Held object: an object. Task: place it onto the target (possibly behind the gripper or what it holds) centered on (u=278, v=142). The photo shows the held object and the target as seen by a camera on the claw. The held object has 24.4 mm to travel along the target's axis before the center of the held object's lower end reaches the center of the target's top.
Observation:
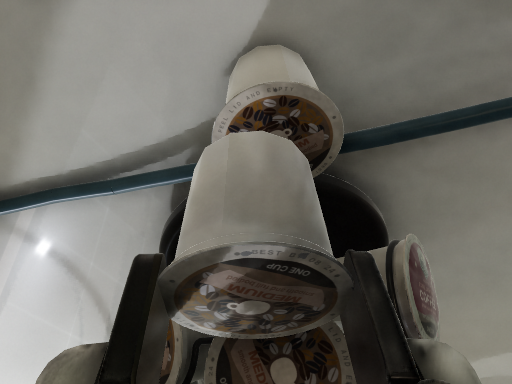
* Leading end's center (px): (252, 172)
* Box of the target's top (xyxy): [212, 83, 344, 190]
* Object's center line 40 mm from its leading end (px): (254, 282)
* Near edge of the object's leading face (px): (246, 129)
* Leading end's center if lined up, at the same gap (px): (284, 186)
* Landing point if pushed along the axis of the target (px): (249, 128)
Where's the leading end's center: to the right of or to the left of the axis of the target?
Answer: Left
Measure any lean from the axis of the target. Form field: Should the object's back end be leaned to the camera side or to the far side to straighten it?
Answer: The back end should be leaned 4.4° to the camera side.
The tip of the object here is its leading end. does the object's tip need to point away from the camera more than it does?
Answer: yes
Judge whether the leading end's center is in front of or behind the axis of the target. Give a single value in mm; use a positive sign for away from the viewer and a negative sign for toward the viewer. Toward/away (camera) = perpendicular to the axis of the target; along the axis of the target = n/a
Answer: -7.8
